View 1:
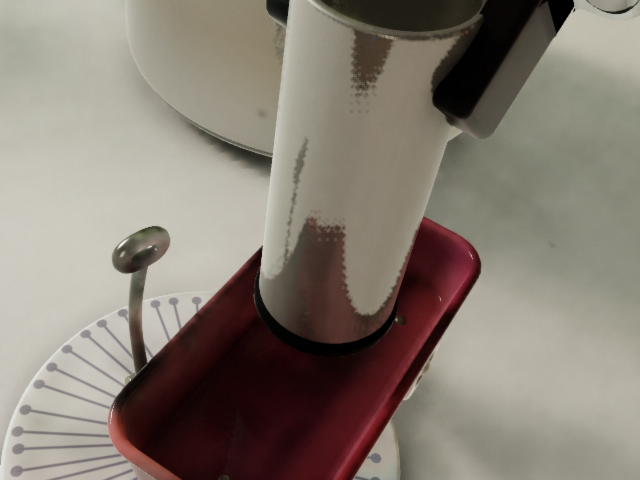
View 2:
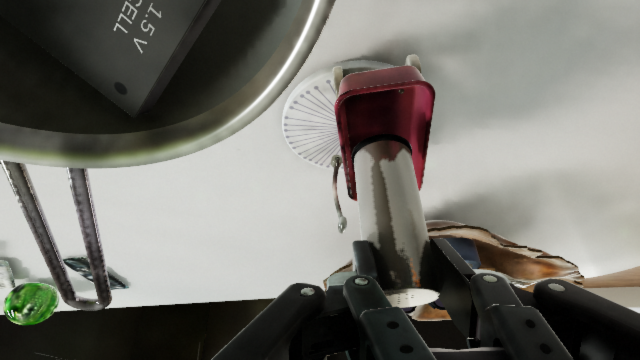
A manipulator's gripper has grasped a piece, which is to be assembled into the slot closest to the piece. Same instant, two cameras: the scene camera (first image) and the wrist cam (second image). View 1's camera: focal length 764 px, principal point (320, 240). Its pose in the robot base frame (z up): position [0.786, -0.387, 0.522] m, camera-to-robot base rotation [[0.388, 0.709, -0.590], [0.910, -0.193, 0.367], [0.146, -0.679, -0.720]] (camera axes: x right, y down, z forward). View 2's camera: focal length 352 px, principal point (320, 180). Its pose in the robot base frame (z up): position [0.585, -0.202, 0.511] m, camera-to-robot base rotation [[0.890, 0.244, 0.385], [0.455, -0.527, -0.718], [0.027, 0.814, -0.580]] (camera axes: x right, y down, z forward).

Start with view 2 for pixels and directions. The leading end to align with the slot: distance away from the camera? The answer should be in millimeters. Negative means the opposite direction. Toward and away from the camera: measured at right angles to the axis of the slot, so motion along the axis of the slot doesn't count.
+5.8
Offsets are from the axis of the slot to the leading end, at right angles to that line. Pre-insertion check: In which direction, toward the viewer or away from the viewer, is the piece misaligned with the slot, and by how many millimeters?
Toward the viewer, 5.8 mm
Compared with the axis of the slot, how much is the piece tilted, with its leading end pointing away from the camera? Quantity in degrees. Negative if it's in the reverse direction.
-1.3
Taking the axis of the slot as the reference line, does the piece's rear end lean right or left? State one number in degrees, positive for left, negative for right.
+0.6
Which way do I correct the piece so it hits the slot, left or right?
right
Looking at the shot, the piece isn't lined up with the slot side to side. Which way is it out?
Left
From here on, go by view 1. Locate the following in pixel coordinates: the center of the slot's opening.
(319, 326)
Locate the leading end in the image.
(325, 297)
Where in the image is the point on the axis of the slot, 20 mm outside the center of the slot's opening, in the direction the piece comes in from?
(333, 271)
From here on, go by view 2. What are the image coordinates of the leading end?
(381, 153)
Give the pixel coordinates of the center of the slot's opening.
(384, 154)
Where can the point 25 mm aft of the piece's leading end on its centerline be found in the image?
(386, 189)
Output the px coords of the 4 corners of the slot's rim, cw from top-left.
(337, 97), (432, 84), (418, 194), (352, 200)
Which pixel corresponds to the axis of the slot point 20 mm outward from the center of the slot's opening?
(389, 181)
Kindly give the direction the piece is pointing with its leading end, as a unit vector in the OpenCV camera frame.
[-0.02, -0.83, 0.56]
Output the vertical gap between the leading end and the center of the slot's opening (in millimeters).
3.3
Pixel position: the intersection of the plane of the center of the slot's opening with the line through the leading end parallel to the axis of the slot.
(380, 148)
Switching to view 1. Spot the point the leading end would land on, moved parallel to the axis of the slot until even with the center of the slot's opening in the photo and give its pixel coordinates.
(323, 306)
